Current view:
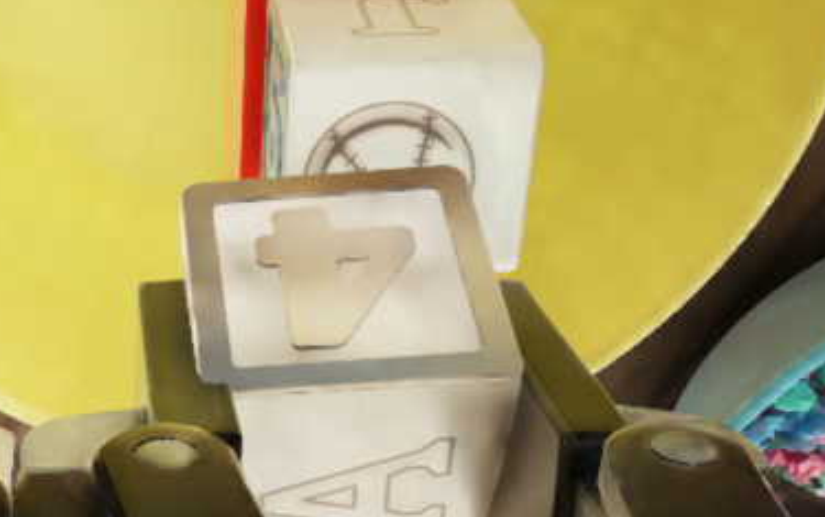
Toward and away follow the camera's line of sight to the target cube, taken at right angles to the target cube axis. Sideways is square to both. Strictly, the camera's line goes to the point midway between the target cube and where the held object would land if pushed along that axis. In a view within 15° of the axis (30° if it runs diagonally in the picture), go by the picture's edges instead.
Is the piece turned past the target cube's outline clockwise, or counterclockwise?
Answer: counterclockwise
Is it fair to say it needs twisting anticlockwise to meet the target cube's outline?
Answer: No
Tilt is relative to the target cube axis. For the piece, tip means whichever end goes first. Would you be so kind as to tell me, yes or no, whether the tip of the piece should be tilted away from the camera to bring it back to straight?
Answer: Yes
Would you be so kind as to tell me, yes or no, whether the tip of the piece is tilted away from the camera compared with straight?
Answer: No
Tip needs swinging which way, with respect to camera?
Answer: Away from the camera.
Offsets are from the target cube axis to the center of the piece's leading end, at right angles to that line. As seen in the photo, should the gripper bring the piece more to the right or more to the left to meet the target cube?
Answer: It should bring it more to the right.
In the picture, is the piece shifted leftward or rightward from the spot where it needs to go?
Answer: It's shifted leftward.
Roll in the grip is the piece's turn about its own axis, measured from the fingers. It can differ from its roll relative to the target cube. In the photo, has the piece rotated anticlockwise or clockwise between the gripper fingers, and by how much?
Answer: It has rotated 6° anticlockwise between the fingers.
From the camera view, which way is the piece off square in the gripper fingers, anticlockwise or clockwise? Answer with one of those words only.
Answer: anticlockwise
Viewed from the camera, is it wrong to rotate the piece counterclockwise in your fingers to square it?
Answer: Yes
